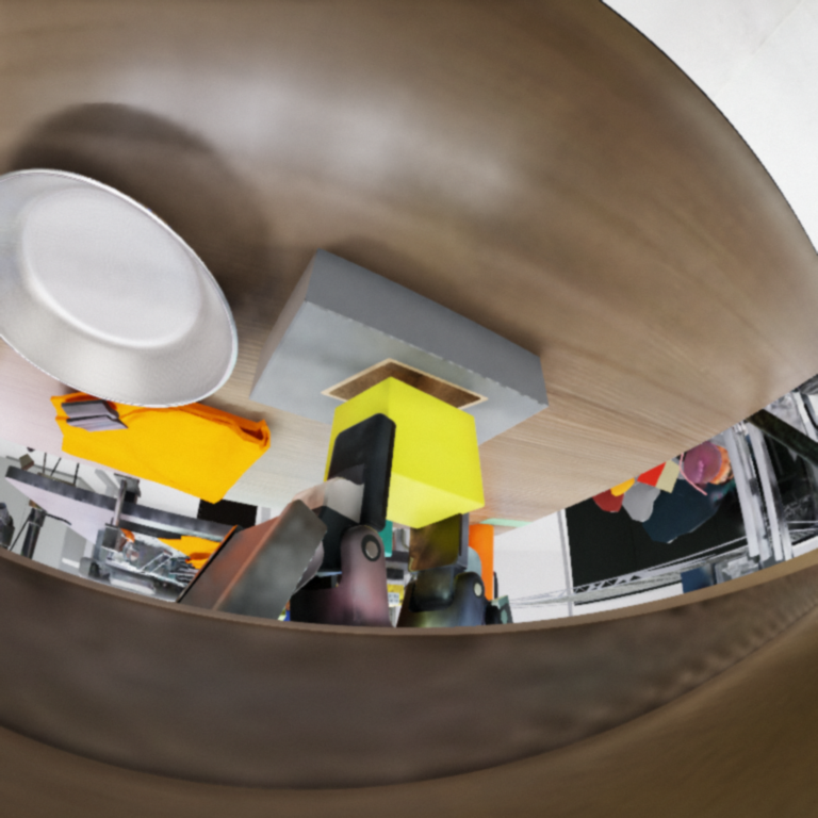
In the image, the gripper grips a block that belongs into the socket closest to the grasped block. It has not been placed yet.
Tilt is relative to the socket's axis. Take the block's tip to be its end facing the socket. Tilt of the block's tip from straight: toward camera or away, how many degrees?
Away, 12°
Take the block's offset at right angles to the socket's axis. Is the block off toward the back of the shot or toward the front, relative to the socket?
Toward the front
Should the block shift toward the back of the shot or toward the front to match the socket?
Toward the back
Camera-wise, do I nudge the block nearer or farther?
farther
